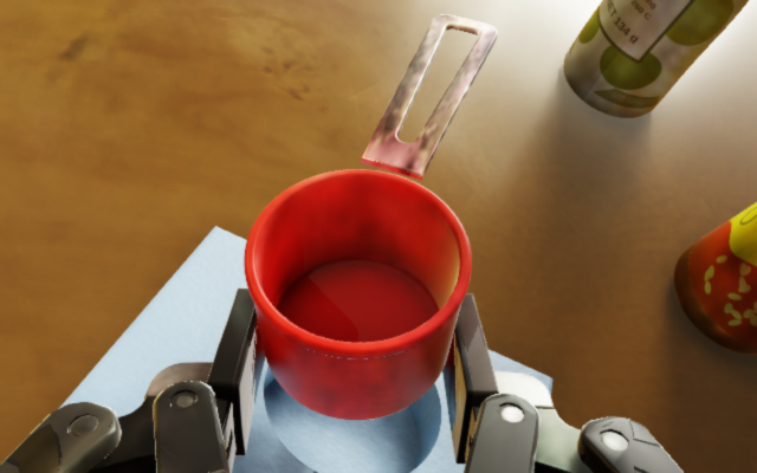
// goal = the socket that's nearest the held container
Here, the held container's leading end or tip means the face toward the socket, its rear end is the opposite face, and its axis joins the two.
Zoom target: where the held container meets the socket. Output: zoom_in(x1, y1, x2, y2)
zoom_in(140, 93, 520, 473)
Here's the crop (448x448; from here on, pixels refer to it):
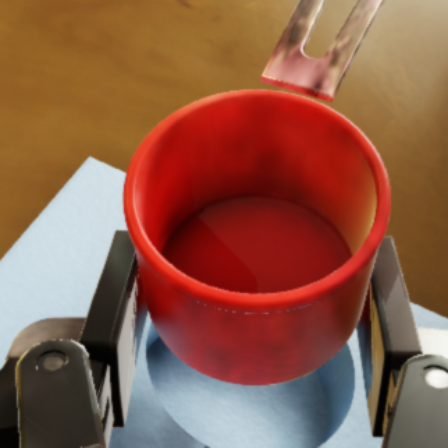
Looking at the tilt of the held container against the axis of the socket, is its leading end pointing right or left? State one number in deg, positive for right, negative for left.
10
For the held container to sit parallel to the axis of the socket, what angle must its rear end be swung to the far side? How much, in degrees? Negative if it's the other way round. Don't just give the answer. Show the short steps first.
Leading end at (255, 281)
30 mm back along its center line: (257, 204)
If it were straight, that would be at (295, 190)
The difference has a component of 24.0 px to the near side
At about 3.48 px/mm, that's 24.0 / 3.48 = 6.9 mm
Its rear end leans asin(6.9 / 30) = 13° that way, so its leading end points to the far side
Answer: 13
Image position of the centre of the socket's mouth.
(253, 355)
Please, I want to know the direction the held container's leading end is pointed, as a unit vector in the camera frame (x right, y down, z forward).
[-0.04, 0.61, 0.79]
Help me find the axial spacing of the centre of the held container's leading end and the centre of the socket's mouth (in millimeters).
28.5 mm
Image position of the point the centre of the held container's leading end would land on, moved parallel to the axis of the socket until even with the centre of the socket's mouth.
(226, 349)
